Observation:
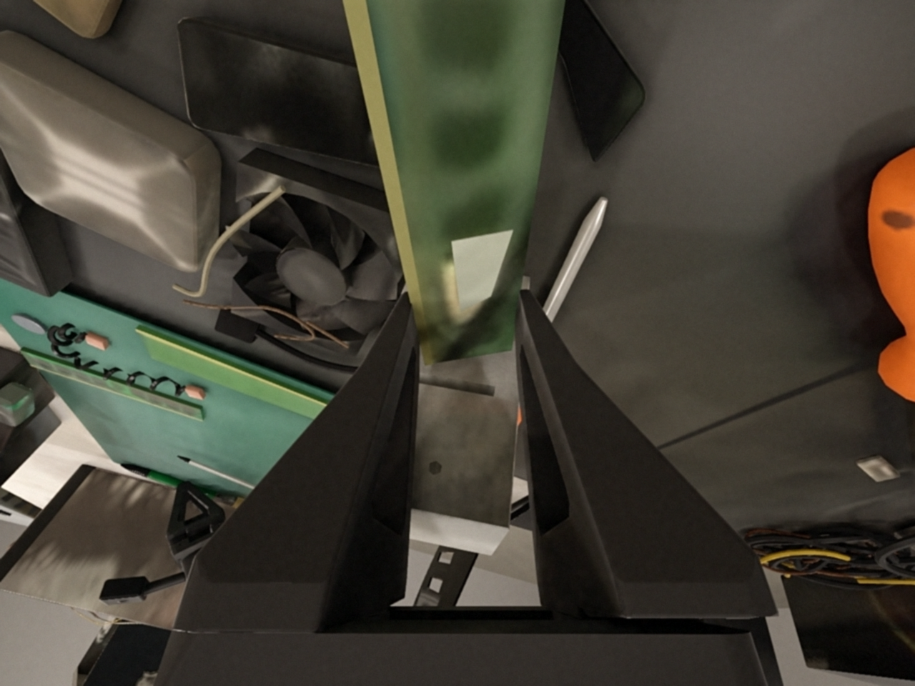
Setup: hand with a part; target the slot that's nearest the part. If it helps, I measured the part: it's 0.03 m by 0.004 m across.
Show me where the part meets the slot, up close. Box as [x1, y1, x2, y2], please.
[290, 0, 820, 530]
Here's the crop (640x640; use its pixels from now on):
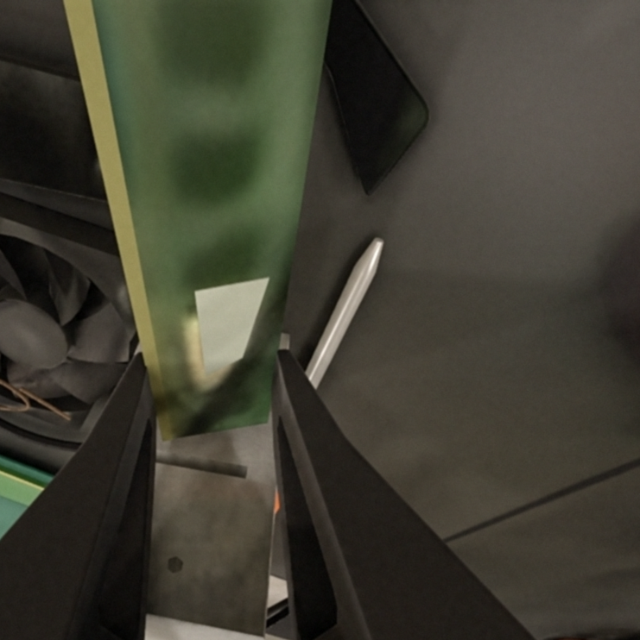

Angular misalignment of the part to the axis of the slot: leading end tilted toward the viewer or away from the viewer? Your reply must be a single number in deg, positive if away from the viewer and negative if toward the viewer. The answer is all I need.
6

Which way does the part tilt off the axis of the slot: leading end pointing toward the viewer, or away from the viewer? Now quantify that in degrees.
Away, 6 degrees

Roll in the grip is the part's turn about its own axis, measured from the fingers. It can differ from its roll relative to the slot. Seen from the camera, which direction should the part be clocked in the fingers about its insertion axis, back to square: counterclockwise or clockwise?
clockwise

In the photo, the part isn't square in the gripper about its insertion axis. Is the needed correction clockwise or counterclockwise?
Clockwise

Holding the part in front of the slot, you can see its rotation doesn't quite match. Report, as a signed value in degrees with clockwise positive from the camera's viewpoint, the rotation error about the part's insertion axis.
-20 degrees

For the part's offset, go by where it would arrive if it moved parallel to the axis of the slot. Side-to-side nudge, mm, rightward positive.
-3.7 mm

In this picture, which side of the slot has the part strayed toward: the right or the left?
It has strayed toward the right.

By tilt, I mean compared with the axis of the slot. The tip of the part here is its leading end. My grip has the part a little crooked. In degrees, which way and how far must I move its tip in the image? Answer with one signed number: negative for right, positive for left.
5°

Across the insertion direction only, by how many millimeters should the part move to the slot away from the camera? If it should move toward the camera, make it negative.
-3.7 mm

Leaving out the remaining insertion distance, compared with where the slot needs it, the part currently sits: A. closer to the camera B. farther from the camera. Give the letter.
B
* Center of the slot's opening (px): (196, 463)
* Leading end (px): (214, 426)
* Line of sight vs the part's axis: 31 degrees
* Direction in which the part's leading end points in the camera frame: [0.04, 0.54, 0.84]
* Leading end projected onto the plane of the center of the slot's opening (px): (210, 455)
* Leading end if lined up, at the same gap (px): (199, 435)
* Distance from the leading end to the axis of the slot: 5.3 mm
